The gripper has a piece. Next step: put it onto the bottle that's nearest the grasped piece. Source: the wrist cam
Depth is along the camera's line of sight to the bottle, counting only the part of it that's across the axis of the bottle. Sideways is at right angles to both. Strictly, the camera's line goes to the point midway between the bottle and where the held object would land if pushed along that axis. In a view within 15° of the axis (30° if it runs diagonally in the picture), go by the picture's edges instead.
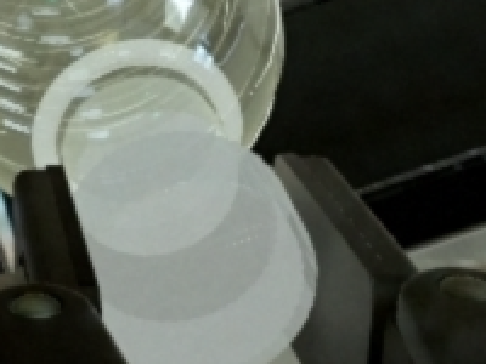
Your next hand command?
Swing the piece's back end 4° away from the camera, pivoting on its leading end. Shift the piece 5.1 mm away from the camera. Then slide it straight on.
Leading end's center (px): (175, 235)
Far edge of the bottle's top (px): (180, 251)
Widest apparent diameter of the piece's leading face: 234 px
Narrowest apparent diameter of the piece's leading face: 201 px
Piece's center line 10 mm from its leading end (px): (191, 275)
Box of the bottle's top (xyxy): [71, 110, 239, 255]
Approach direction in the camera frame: [-0.04, -0.43, 0.90]
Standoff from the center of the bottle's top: 20.8 mm
